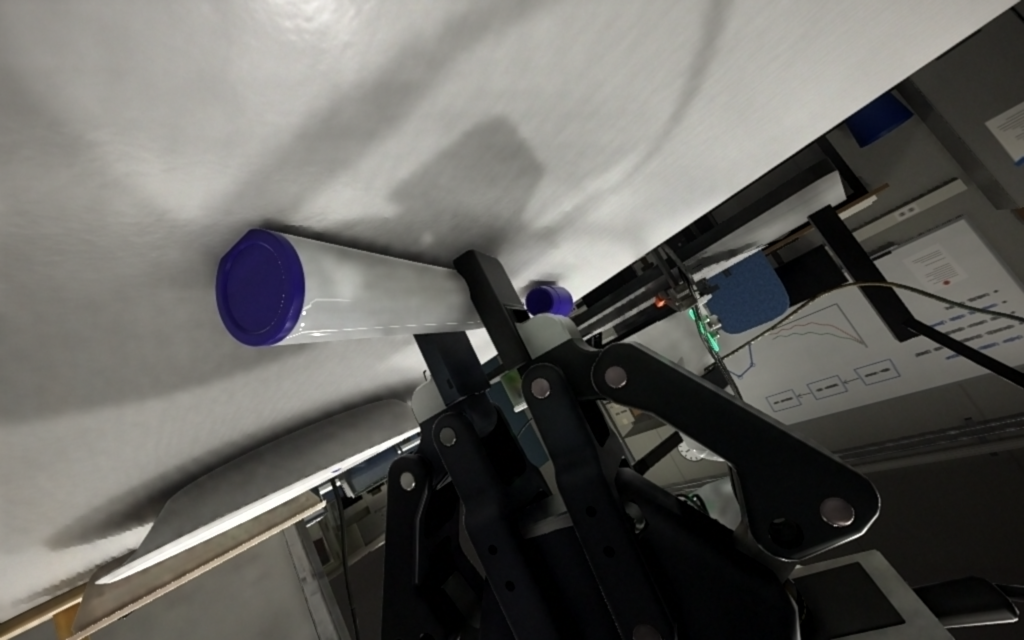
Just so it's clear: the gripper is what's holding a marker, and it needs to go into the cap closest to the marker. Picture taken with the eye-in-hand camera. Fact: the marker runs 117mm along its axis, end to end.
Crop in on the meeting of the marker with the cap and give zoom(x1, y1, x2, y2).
zoom(470, 260, 570, 360)
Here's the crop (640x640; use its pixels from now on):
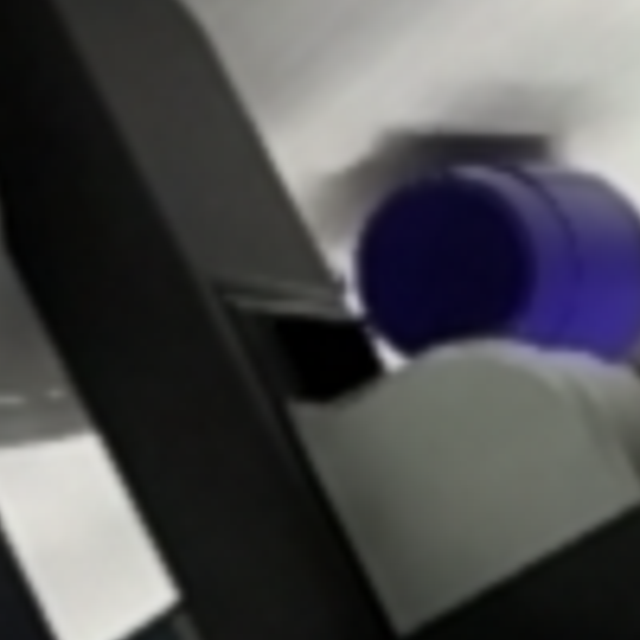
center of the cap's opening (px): [442, 271]
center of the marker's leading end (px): [330, 296]
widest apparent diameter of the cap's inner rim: 169 px
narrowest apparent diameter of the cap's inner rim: 158 px
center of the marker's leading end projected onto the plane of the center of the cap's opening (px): [406, 297]

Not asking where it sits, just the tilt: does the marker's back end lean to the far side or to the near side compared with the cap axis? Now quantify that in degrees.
Can't tell exactly from this view: probably between 33.0° to the near side and 7.0° to the far side. A closer look or another angle would help.

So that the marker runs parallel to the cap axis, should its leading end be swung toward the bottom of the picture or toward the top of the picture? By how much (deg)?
Hard to tell from this view: probably between 9.0° up and 32.0° down. I'd look again from closer, or from another side.

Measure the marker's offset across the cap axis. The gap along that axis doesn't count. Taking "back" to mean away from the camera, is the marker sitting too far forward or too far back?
too far back

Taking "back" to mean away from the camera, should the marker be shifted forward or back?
forward
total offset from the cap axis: 3.5 mm
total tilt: 1.4°
